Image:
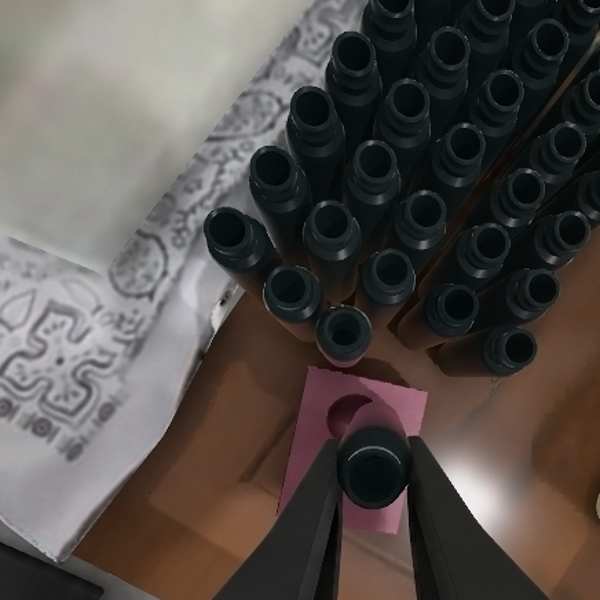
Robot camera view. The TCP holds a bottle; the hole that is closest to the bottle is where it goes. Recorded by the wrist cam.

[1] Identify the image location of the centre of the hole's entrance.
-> [354, 423]
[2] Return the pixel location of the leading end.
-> [376, 425]
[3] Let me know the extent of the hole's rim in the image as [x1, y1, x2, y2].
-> [324, 393, 383, 452]
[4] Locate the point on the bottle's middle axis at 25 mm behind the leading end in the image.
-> [375, 439]
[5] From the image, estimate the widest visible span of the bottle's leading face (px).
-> 49
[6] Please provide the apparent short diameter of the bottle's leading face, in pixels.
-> 48
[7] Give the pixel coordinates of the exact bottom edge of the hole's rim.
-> [354, 452]
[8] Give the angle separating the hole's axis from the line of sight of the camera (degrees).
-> 8
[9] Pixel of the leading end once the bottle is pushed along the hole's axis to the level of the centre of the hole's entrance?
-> [375, 424]
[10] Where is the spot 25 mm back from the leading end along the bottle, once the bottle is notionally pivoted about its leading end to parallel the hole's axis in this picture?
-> [384, 436]
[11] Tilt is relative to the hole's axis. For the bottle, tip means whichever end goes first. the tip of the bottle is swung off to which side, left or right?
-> right
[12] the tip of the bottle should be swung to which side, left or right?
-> left
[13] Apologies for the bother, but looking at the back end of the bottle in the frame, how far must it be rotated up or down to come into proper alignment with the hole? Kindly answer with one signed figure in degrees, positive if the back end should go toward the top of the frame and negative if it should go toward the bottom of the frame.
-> +2°
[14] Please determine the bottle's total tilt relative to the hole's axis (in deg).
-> 6
